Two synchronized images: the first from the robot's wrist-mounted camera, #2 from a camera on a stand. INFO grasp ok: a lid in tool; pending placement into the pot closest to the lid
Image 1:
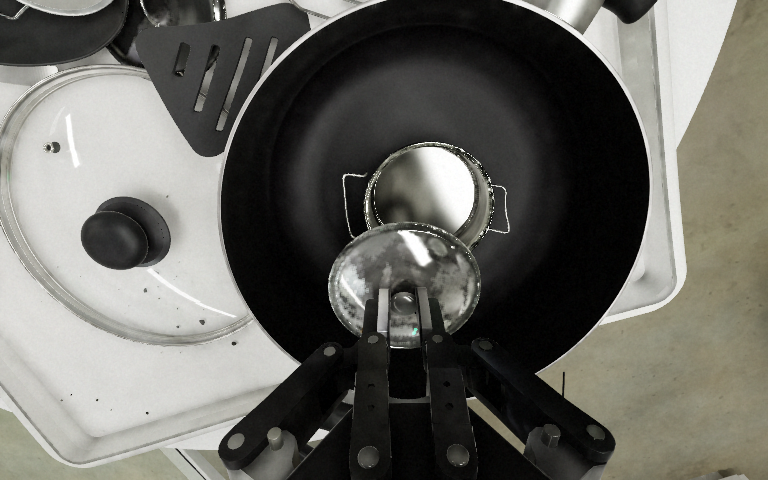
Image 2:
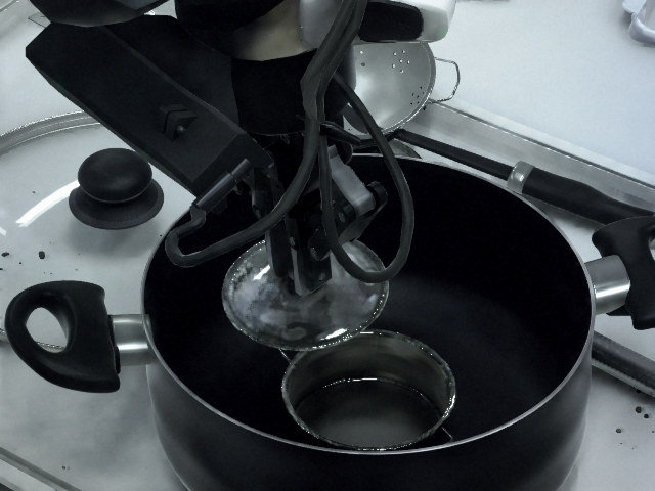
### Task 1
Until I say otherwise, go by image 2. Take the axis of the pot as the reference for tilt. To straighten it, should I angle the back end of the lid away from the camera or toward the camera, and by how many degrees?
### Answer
Away from the camera, 4 degrees
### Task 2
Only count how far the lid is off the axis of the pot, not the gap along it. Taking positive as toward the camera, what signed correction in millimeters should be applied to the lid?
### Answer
-6 mm
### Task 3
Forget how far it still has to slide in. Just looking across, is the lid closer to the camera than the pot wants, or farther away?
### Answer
closer
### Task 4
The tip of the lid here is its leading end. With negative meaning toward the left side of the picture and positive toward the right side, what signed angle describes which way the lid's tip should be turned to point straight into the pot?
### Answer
-4°
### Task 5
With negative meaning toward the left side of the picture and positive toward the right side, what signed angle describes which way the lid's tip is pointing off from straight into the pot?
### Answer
+4°
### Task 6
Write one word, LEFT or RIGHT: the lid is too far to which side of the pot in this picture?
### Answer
LEFT
